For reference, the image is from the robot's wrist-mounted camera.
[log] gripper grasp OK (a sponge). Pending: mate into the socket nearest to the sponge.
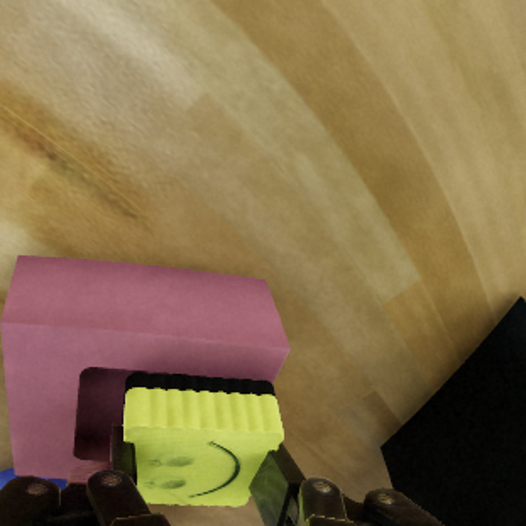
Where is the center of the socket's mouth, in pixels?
(151, 424)

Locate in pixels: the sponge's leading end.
(190, 421)

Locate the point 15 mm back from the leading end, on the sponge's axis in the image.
(193, 456)

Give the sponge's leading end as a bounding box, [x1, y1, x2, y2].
[118, 370, 276, 461]

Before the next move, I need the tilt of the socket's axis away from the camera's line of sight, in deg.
53

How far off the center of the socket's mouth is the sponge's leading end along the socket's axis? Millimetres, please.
1.4 mm

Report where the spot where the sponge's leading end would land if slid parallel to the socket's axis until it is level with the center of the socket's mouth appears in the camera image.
(190, 418)

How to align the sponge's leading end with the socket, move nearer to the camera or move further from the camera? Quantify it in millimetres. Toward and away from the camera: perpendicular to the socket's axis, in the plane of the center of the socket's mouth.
1.4 mm further

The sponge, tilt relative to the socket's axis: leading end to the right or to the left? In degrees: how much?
1 degree right

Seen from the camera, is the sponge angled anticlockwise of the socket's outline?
Yes

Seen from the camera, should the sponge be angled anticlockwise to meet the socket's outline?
No

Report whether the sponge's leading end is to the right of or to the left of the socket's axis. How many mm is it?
14.5 mm right

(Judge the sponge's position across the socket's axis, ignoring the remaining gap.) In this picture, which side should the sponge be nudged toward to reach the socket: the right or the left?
It should be nudged toward the left.
